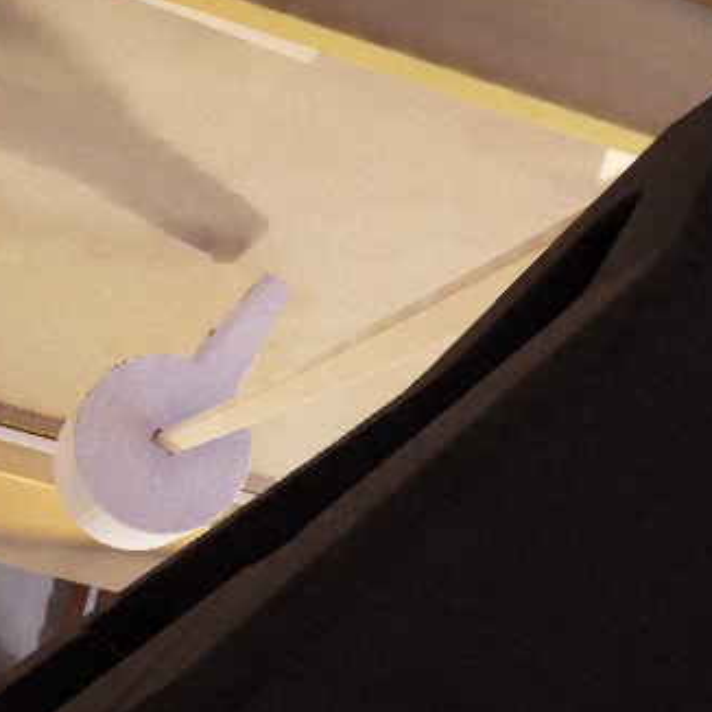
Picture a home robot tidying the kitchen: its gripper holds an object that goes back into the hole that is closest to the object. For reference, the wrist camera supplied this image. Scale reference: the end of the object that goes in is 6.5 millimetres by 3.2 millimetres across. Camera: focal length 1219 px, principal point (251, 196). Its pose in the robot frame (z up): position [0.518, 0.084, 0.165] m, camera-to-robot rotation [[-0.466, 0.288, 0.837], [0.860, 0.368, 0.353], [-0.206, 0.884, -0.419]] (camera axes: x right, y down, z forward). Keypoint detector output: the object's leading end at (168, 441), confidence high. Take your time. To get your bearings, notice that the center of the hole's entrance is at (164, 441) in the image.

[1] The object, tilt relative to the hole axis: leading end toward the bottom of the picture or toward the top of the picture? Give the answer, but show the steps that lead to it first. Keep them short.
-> Leading end at (168, 441)
50 mm back along its center line: (213, 419)
If it were straight, that would be at (219, 402)
The difference has a component of 17.8 px toward the bottom of the picture
At about 4.52 px/mm, that's 17.8 / 4.52 = 3.9 mm
Its back end leans asin(3.9 / 50) = 4° that way, so its leading end points toward the top of the picture
Answer: up

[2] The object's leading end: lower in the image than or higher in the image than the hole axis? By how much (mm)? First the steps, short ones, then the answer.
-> Leading end at (168, 441), hole at (164, 441)
Gap along the axis ≈ 3.1 mm
Pushed straight in, it lands at (165, 444)
Its miss has a component of 2.3 px toward the bottom of the picture
Scale that way ≈ 3.87 px/mm
Offset = 2.3 / 3.87 = 0.6 mm
Answer: lower, 0.6 mm

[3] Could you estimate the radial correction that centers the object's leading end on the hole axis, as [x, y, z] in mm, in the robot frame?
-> [0.1, -0.3, -0.5]

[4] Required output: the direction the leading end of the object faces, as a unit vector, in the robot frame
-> [0.98, 0.20, -0.08]

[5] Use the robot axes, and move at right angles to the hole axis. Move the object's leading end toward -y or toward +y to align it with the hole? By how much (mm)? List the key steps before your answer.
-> Move to the right ≈ -0.2 mm, along [-0.19, 0.96, -0.22]
Move toward the bottom of the picture ≈ -0.6 mm, along [-0.04, 0.21, 0.98]
y: -0.2 × 0.96 + -0.6 × 0.21 = -0.3 mm
Answer: -y, 0.3 mm

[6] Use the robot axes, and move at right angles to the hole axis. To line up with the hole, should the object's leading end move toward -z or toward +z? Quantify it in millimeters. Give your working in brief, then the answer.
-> Move to the right ≈ -0.2 mm, along [-0.19, 0.96, -0.22]
Move toward the bottom of the picture ≈ -0.6 mm, along [-0.04, 0.21, 0.98]
z: -0.2 × -0.22 + -0.6 × 0.98 = -0.5 mm
Answer: -z, 0.5 mm

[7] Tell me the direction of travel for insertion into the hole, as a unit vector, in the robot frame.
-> [0.98, 0.20, 0.00]

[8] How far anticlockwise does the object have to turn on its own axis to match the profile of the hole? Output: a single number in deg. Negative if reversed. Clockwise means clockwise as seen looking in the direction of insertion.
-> -1

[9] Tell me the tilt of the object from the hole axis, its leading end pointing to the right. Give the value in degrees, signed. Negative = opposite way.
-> +1

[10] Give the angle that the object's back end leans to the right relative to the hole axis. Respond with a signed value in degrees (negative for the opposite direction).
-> -1
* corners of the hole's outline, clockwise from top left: (158, 426), (180, 444), (171, 456), (149, 439)
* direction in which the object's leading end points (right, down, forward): [-0.26, 0.28, 0.92]
